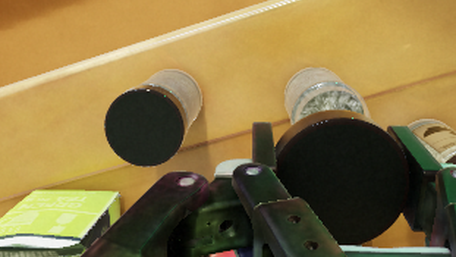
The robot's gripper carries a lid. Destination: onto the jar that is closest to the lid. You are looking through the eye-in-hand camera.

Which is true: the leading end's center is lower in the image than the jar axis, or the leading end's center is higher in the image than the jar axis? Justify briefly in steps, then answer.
Leading end at (333, 171), jar at (330, 120)
Gap along the axis ≈ 101.9 mm
Pushed straight on, it lands at (303, 109)
Its miss has a component of 10.3 px toward the top of the picture
Scale that way ≈ 1.72 px/mm
Offset = 10.3 / 1.72 = 6.0 mm
Final answer: Higher

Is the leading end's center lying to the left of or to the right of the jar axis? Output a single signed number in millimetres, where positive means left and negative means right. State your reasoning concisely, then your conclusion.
Leading end at (333, 171), jar at (330, 120)
Gap along the axis ≈ 101.9 mm
Pushed straight on, it lands at (303, 109)
Its miss has a component of 27.1 px left
Scale that way ≈ 1.77 px/mm
Offset = 27.1 / 1.77 = 15.3 mm
Final answer: 15.3

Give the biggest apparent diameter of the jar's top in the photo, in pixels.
78 px

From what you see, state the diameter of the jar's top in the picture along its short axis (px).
73 px

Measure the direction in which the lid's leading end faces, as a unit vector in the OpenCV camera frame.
[0.04, -0.23, 0.97]

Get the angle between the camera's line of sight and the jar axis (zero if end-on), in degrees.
16°

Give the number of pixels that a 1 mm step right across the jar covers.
1.8

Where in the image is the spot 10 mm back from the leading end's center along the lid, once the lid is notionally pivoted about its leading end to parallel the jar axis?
(338, 182)

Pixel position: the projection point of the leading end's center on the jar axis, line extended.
(376, 189)
